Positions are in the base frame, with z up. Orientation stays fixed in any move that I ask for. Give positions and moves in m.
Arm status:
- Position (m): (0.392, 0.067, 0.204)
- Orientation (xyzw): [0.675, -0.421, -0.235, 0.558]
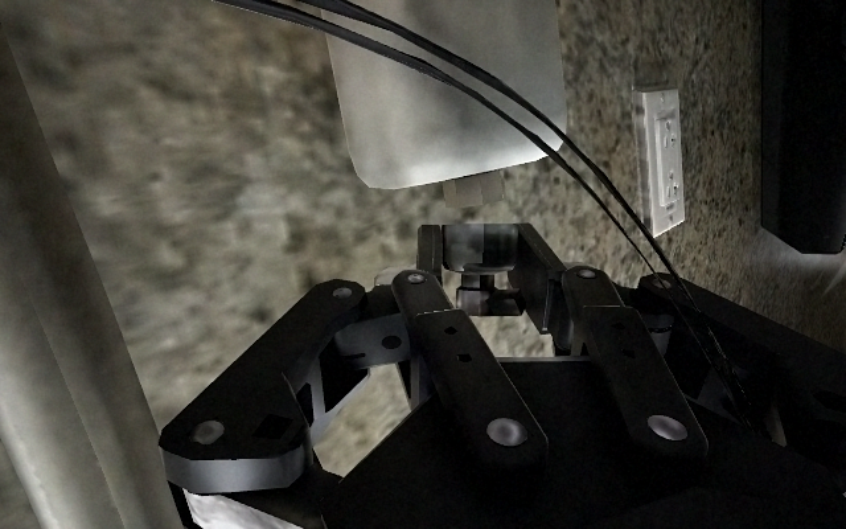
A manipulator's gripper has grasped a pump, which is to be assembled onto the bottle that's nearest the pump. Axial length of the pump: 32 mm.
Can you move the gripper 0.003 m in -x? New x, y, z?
(0.389, 0.067, 0.204)
